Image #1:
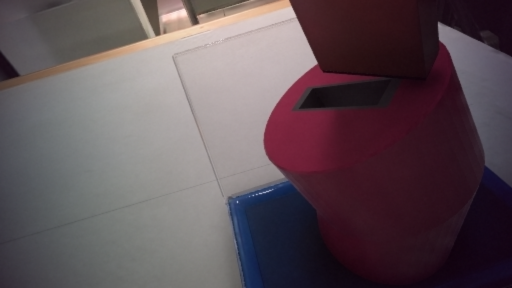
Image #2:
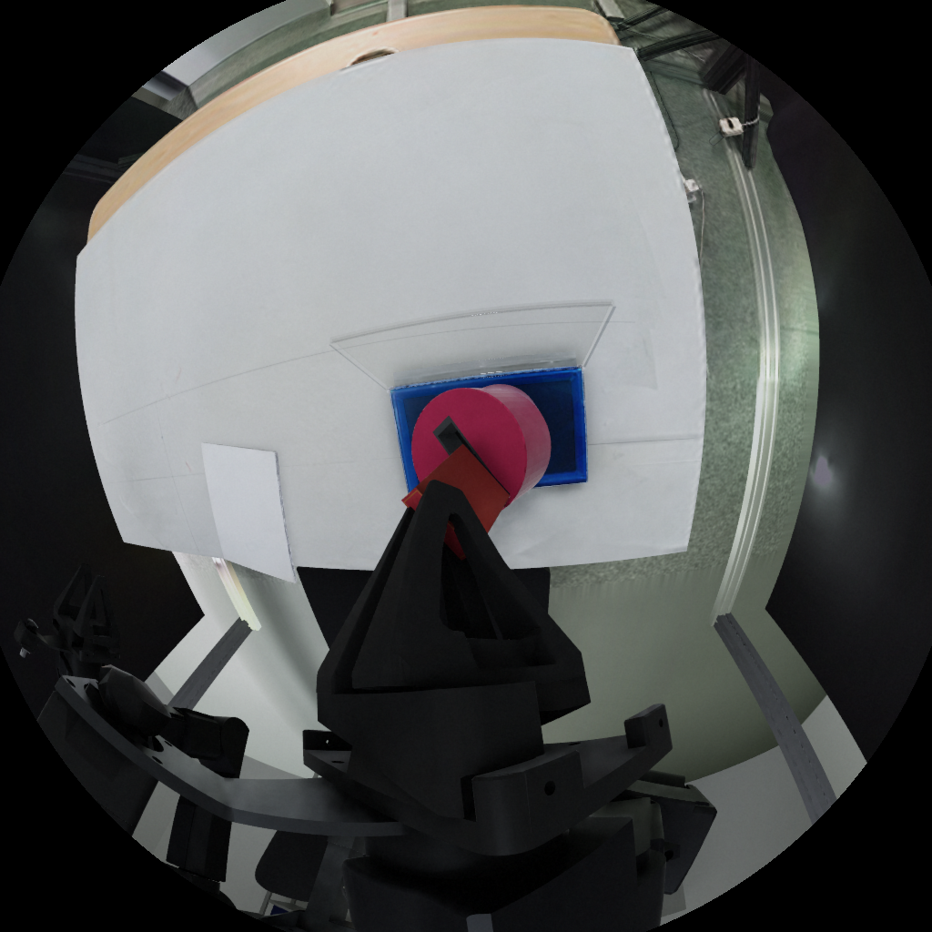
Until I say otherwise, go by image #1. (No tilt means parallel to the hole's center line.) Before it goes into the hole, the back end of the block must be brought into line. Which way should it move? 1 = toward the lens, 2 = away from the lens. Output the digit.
2
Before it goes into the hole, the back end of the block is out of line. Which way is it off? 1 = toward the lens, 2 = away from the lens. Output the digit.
1
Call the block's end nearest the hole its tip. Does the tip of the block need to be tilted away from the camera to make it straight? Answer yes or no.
no
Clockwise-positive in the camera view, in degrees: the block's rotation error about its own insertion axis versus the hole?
2°
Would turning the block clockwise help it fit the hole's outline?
No.
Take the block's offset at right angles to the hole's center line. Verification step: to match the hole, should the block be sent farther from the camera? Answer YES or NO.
YES
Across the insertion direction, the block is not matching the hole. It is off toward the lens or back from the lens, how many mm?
Toward the lens, 5.4 mm.
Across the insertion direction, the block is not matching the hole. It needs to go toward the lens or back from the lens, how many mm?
Back from the lens, 5.4 mm.
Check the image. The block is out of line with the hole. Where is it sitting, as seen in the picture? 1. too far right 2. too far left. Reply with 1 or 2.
1
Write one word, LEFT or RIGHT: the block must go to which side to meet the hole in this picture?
LEFT
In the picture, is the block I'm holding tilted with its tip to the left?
Yes
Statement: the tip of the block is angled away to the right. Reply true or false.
false
